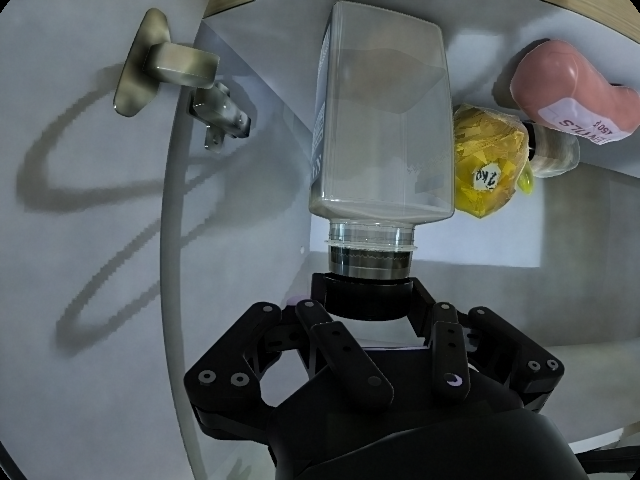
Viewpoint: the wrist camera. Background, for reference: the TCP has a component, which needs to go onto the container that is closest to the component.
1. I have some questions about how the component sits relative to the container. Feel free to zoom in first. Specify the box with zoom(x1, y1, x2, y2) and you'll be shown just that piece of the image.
zoom(300, 190, 470, 360)
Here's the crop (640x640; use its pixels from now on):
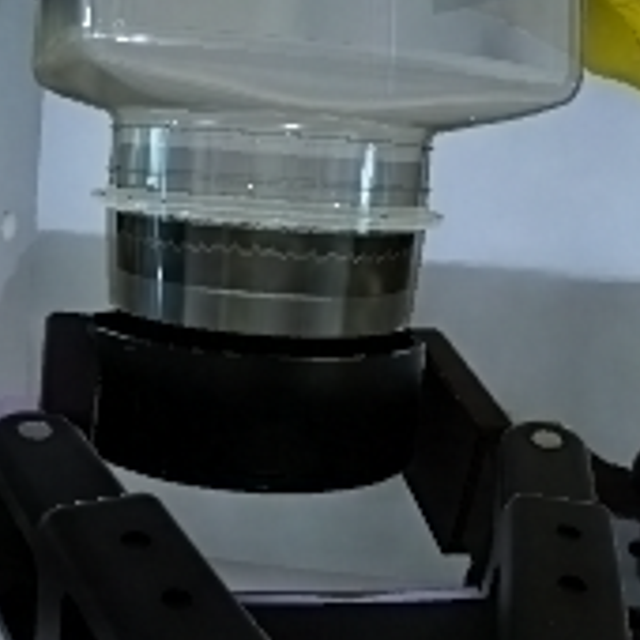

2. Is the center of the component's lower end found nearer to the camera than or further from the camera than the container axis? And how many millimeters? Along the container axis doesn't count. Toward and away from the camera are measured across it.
Unclear from this view: probably between 10.0 mm nearer and 7.0 mm further. I'd look again from closer, or from another side.

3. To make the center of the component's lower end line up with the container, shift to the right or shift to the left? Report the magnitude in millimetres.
right, 0.4 mm

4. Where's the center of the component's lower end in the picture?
(254, 328)

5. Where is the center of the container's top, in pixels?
(259, 309)

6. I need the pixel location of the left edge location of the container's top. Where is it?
(107, 297)

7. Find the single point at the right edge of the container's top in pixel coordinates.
(410, 319)

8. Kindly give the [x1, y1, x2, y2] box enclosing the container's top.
[107, 287, 411, 337]

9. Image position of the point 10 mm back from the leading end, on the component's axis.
(249, 389)

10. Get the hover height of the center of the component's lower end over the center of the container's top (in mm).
3.1 mm

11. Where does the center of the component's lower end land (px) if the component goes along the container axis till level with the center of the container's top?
(256, 309)
